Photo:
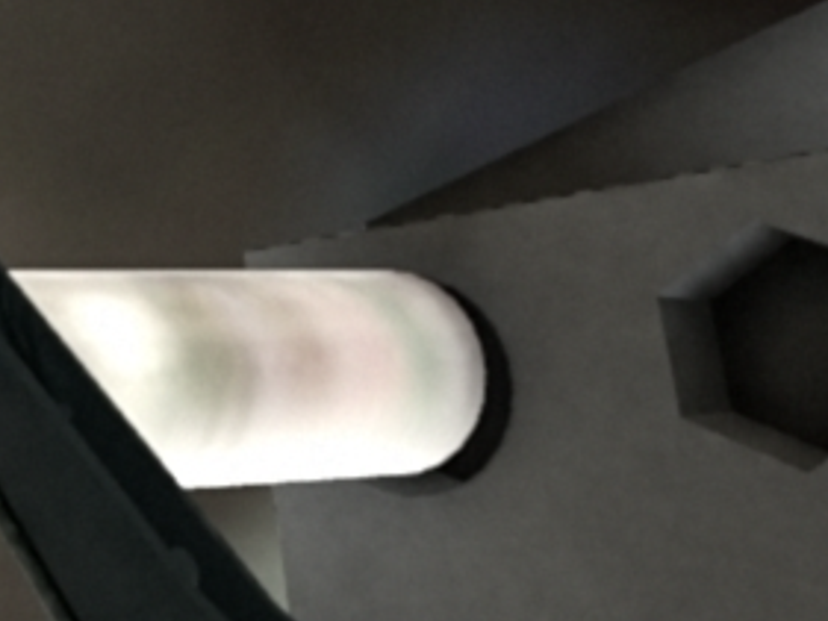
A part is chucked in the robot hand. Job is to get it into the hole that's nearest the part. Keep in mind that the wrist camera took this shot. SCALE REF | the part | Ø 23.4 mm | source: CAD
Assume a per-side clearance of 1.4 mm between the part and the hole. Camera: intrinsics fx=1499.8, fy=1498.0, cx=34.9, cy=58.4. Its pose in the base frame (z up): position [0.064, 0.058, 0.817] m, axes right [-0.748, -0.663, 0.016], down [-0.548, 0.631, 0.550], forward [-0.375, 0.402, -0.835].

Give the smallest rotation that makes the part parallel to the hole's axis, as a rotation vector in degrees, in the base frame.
[2, -2, -2]
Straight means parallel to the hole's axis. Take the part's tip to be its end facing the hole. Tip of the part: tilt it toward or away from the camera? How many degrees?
Away, 3°
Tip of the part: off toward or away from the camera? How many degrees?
Toward, 3°
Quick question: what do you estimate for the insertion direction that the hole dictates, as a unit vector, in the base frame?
[-0.83, 0.00, -0.55]
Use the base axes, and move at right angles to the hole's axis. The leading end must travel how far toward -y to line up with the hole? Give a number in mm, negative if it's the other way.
-0.6
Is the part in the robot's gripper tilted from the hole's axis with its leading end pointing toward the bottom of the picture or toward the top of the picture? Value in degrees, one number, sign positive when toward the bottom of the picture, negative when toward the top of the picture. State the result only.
0
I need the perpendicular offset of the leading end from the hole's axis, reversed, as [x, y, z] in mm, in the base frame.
[-0.8, 0.6, 1.2]
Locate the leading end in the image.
(394,371)
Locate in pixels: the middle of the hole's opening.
(405,384)
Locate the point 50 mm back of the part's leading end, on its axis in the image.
(140,378)
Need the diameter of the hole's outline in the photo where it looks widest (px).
226 px
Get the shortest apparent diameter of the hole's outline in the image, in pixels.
203 px
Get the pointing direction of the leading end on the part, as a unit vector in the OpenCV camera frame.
[0.66, 0.14, 0.74]
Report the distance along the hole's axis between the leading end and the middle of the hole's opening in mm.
2.5 mm
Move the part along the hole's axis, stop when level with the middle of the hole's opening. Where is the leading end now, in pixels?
(402,370)
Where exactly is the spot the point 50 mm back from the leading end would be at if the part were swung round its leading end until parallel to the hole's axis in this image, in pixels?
(165,375)
